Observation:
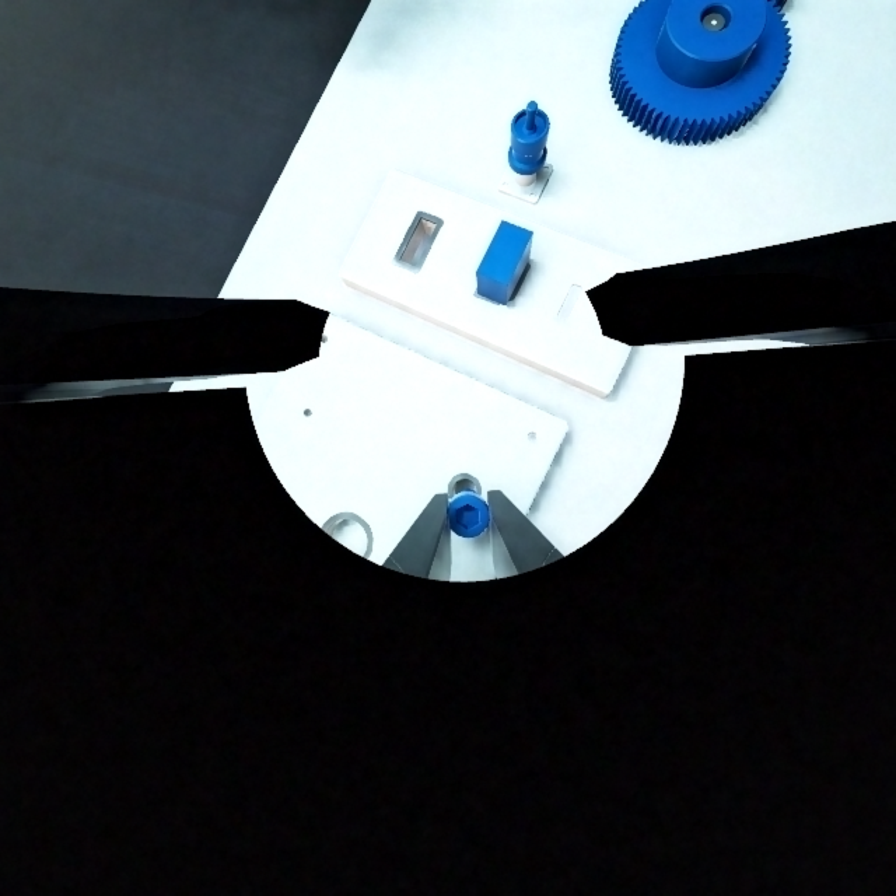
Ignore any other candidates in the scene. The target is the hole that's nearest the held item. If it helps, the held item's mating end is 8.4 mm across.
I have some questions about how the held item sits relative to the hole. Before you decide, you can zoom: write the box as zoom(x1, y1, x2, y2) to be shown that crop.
zoom(410, 430, 550, 570)
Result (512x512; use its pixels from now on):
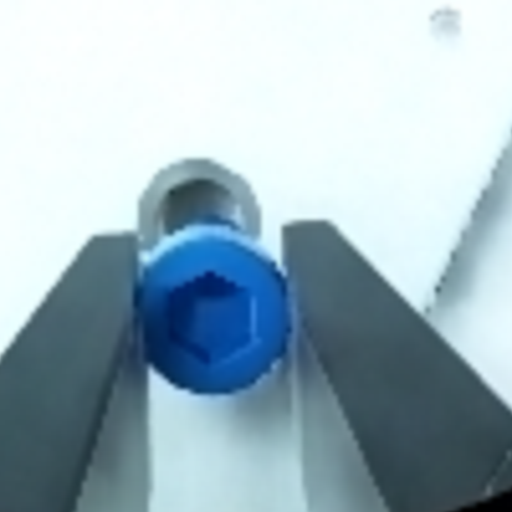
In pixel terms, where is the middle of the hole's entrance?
[198, 221]
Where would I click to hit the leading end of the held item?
[212, 257]
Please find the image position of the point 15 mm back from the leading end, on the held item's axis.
[211, 283]
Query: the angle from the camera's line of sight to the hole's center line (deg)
4
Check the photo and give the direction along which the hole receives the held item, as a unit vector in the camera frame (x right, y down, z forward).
[0.11, 0.09, 0.99]
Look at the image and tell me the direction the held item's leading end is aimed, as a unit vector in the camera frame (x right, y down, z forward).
[0.05, -0.02, 1.00]
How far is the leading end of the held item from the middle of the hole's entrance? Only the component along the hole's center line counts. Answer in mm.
Unclear when looking along the axis: roughly 0 to 5 mm. A side view would settle it.
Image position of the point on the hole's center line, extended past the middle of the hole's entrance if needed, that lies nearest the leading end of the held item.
[196, 222]
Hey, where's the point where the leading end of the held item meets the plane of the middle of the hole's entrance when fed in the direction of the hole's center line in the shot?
[214, 256]
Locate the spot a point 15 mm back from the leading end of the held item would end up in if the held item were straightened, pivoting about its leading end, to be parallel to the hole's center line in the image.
[201, 264]
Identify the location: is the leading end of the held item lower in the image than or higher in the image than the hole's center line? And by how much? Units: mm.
3.5 mm lower
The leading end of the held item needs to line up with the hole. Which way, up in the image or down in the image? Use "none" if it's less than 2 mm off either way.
Up
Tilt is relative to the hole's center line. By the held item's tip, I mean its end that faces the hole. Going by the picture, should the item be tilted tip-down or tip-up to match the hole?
tip-down
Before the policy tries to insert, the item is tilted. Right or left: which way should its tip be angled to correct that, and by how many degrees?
Right, 3 degrees
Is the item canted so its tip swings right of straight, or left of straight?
Left
